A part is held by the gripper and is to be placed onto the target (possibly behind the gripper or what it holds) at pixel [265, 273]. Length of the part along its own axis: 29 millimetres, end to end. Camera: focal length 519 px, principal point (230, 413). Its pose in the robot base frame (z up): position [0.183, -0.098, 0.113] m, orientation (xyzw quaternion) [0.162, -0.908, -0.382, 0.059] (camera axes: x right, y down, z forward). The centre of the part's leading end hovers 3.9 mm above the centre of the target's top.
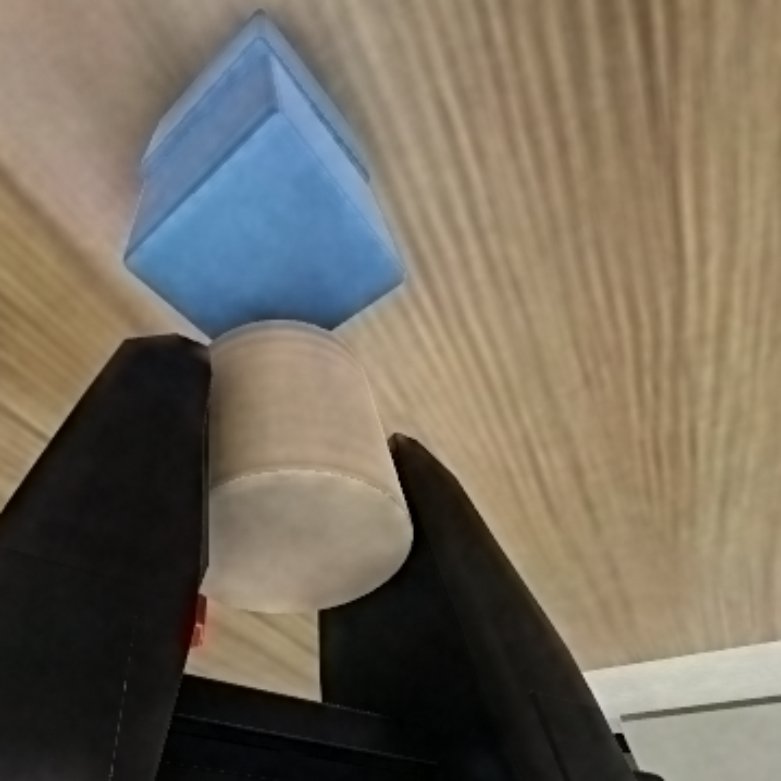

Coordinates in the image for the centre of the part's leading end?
(274, 395)

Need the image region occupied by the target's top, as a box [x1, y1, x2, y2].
[116, 106, 413, 383]

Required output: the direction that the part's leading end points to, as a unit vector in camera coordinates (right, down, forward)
[0.01, -0.66, 0.76]

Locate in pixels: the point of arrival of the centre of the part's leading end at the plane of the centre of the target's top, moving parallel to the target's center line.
(273, 379)

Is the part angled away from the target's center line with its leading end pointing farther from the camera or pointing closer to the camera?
Farther

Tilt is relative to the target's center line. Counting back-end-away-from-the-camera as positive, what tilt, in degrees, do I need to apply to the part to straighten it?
4.5 degrees

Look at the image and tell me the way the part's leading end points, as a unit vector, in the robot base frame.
[-0.02, 0.08, -1.00]

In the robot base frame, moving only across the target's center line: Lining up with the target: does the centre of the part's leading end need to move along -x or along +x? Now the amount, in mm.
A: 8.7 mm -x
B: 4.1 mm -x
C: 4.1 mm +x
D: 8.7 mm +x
D

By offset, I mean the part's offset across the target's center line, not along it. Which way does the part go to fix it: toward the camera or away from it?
Toward the camera, 19.7 mm.

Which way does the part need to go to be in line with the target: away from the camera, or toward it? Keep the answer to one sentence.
It needs to go toward the camera.

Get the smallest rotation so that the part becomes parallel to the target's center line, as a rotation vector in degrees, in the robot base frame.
[-4, -1, 0]

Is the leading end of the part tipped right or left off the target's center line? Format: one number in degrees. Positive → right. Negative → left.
-0.9

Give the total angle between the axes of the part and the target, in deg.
4.6
